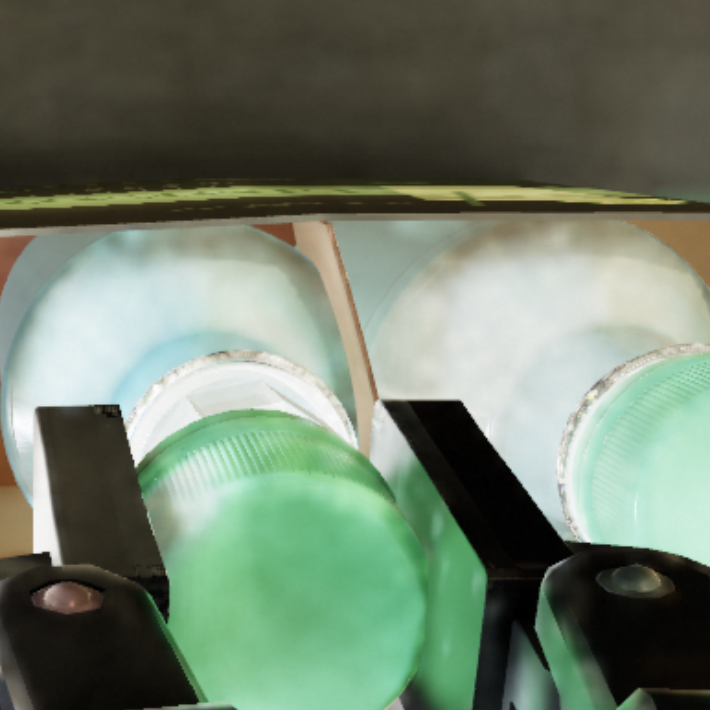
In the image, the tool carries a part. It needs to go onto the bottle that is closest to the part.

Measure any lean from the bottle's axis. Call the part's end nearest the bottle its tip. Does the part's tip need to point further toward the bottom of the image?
Yes
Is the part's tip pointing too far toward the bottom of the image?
No
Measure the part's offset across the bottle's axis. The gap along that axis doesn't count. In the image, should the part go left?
No
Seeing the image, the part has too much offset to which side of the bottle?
The left
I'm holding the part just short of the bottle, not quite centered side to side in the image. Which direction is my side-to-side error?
Leftward.
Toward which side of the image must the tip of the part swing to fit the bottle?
Right
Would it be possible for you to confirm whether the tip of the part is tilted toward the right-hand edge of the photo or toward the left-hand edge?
It is tilted toward the left-hand edge.
